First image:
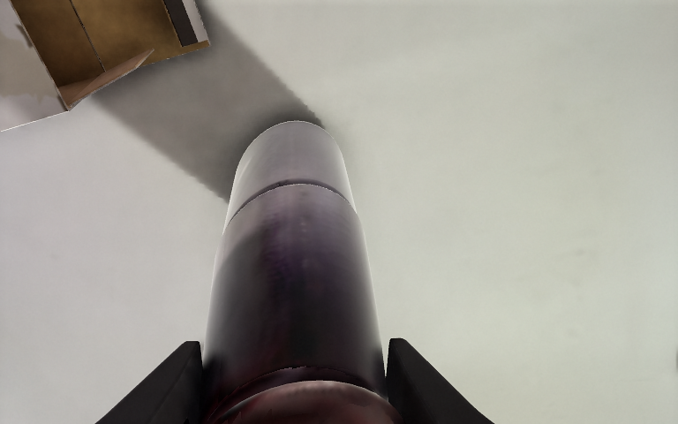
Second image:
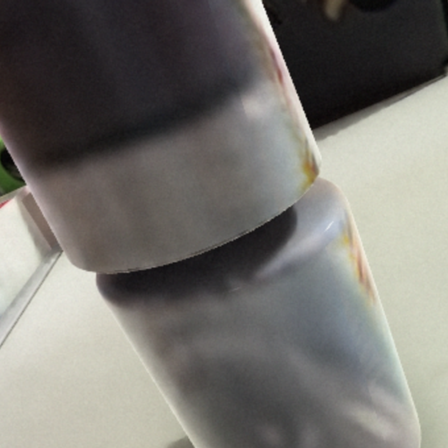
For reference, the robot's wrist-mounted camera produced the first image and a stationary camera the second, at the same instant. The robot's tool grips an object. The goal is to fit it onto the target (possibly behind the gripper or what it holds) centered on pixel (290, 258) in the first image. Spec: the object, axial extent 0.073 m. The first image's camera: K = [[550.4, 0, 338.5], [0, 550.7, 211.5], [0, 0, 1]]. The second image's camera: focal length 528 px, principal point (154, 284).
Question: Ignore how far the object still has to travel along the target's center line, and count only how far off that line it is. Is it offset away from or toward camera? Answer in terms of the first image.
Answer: Toward
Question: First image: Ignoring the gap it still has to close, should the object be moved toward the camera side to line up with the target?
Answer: No
